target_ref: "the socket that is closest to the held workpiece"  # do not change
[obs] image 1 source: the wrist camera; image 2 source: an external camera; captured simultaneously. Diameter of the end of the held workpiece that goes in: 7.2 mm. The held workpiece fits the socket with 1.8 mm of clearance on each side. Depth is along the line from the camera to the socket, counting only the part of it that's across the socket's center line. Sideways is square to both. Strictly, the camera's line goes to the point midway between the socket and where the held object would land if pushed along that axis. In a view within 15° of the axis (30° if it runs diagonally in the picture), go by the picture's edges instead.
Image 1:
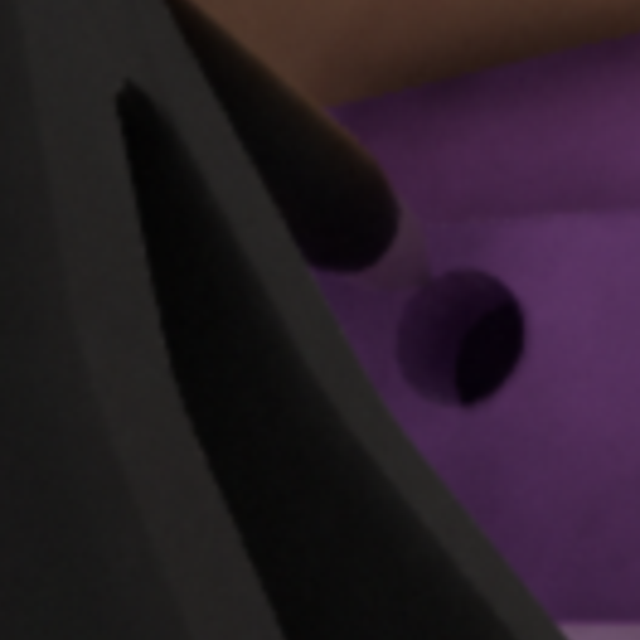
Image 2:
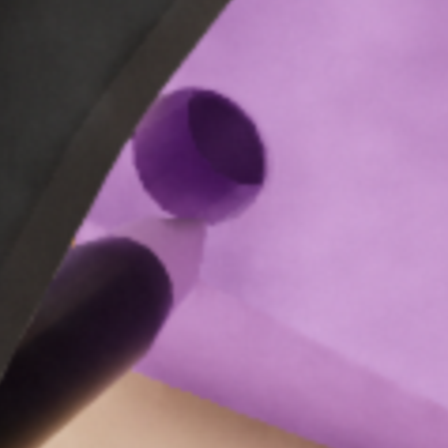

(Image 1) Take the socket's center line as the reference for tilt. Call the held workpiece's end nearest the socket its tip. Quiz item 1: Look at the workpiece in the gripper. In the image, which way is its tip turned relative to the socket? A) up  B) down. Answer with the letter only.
B
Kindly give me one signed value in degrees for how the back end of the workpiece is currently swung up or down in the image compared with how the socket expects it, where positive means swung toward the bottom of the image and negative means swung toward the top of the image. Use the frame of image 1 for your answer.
-4°
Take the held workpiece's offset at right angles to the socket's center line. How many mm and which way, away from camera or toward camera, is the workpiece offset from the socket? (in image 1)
4.2 mm away from the camera.
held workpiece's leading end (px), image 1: (430, 284)
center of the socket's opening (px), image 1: (458, 337)
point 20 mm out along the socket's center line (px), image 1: (342, 277)
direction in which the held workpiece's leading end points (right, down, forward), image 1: [0.48, 0.38, 0.79]
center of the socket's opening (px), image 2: (199, 156)
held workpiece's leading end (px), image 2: (207, 219)
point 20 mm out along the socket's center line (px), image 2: (93, 229)
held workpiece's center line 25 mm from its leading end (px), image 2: (59, 338)
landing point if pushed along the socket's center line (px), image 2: (208, 219)
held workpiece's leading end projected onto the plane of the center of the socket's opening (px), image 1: (432, 285)
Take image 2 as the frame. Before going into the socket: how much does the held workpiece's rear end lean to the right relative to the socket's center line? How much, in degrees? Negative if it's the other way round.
-3
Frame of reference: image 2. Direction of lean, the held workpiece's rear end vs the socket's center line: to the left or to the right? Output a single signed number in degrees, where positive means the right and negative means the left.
-3
